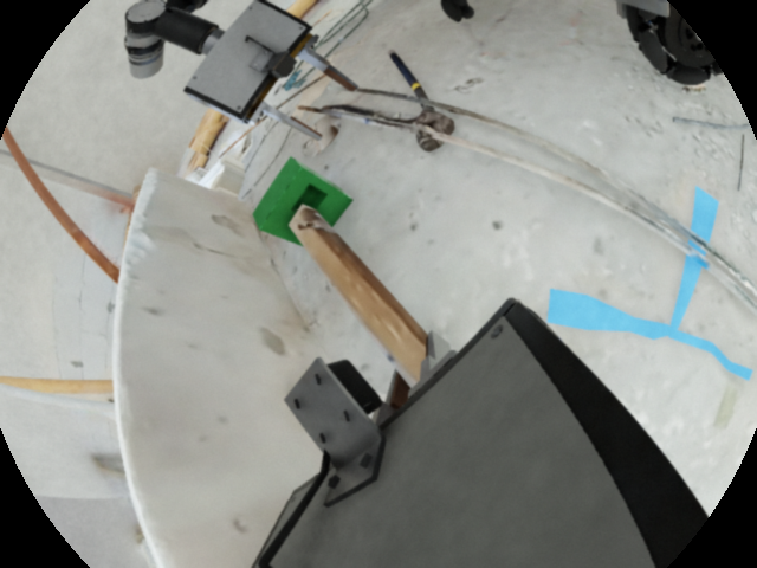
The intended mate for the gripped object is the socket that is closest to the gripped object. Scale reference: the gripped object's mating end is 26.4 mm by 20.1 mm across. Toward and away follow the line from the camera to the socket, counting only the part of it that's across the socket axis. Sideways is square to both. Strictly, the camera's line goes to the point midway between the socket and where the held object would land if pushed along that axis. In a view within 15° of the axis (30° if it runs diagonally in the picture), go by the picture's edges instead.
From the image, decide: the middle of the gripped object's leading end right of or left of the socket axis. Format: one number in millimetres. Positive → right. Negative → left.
-15.2

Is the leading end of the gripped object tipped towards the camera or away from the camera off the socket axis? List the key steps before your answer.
If it were straight, the gripped object would be seen about 37° from end-on
It's seen about 41° from end-on
Its back end leans 41 - 37 = 4° away from the camera, so its leading end points towards the camera
Final answer: Towards

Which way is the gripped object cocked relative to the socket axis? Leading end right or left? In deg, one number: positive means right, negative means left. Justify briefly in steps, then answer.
Leading end at [302, 217]
50 mm back along its center line: [323, 246]
If it were straight, that would be at [322, 244]
The difference has a component of 0.0 px right
At about 1.12 px/mm, that's 0.0 / 1.12 = 0.0 mm
Its back end leans asin(0.0 / 50) = 0° that way
Final answer: 0

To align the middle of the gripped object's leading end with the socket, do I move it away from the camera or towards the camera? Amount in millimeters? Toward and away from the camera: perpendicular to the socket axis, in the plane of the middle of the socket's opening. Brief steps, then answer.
Leading end at [302, 217], socket at [309, 201]
Gap along the axis ≈ 3.2 mm
Pushed straight in, it lands at [301, 215]
Its miss has a component of 5.6 px away from the camera
Scale that way ≈ 0.78 px/mm
Offset = 5.6 / 0.78 = 7.2 mm
Final answer: Towards, 7.2 mm
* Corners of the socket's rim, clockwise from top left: [309, 183], [327, 194], [309, 219], [290, 210]
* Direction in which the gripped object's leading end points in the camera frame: [-0.56, -0.67, 0.49]
